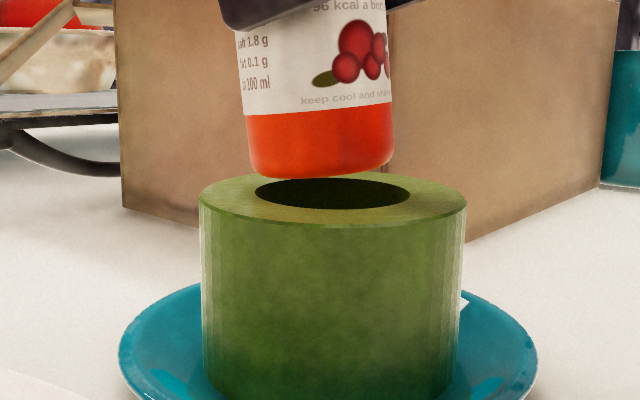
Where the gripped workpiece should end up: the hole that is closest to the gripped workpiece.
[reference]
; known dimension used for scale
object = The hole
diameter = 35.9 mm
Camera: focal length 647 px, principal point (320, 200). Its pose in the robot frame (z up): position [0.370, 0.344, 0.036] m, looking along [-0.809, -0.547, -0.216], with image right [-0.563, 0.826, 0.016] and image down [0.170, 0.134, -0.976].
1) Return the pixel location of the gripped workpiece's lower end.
(323, 169)
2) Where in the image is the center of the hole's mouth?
(332, 191)
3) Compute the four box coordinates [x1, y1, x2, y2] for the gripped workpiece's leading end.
[256, 159, 391, 181]
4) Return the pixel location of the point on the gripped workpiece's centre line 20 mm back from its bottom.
(315, 83)
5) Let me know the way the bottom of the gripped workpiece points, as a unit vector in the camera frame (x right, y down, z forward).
[0.09, 0.98, 0.18]
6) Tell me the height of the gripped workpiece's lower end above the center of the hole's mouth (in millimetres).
5 mm
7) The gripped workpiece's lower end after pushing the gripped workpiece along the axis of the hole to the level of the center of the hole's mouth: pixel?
(322, 189)
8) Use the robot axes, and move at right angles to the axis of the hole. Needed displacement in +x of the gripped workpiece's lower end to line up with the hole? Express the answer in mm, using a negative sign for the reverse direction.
1
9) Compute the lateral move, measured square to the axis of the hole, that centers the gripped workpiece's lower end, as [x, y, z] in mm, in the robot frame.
[1.1, 3.4, 0.0]
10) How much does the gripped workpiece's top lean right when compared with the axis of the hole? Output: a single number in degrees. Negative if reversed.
-6
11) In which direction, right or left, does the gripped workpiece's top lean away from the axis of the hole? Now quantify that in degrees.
left, 6 deg
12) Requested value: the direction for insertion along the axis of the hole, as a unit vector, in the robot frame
[0.00, 0.00, -1.00]
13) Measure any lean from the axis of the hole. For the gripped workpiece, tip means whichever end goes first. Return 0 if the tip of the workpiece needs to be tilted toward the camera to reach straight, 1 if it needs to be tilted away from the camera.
1
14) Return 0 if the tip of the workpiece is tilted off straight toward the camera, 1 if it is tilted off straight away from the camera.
0
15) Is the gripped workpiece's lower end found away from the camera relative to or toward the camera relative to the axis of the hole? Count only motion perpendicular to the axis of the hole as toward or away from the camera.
away
